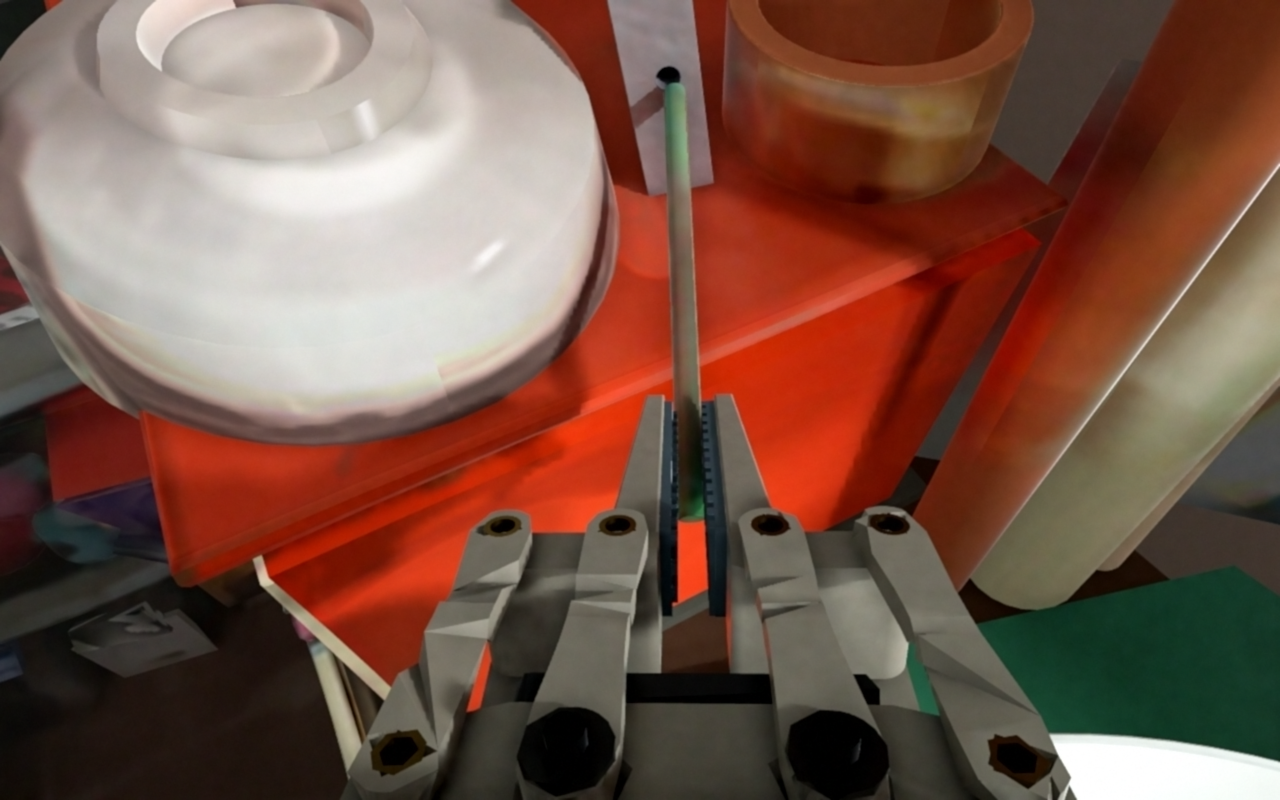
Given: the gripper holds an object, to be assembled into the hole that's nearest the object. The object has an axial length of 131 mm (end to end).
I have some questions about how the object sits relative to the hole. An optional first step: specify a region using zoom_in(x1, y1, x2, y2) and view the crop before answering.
zoom_in(630, 50, 750, 170)
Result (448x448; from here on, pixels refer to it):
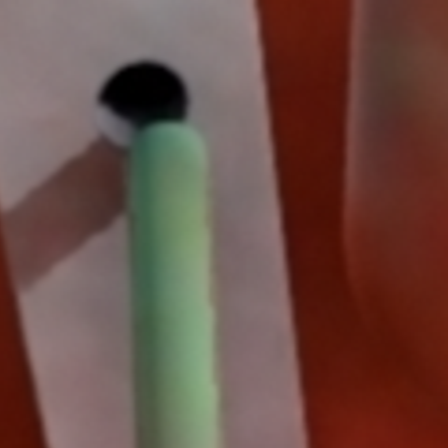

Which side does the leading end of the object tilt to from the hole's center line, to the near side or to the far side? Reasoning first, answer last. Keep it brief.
If it were straight, the object would be seen about 35° from end-on
It's seen about 46° from end-on
Its tail end leans 46 - 35 = 11° to the far side, so its leading end points to the near side
=> Near side

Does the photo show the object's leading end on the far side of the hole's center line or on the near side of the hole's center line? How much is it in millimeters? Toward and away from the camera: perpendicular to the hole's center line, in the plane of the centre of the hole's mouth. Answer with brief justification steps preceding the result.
Leading end at (166, 152), hole at (142, 105)
Gap along the axis ≈ 2.0 mm
Pushed straight in, it lands at (162, 137)
Its miss has a component of 36.5 px to the far side
Scale that way ≈ 11.09 px/mm
Offset = 36.5 / 11.09 = 3.3 mm
=> Far side, 3.3 mm

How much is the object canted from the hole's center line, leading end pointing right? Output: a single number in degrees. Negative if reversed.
8

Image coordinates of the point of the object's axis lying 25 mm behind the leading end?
(177, 403)

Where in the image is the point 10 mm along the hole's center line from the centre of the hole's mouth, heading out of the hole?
(159, 180)

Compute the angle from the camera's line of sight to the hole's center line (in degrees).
34°

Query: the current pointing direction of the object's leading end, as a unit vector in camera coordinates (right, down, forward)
[-0.02, -0.92, 0.38]

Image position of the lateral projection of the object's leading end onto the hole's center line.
(145, 120)
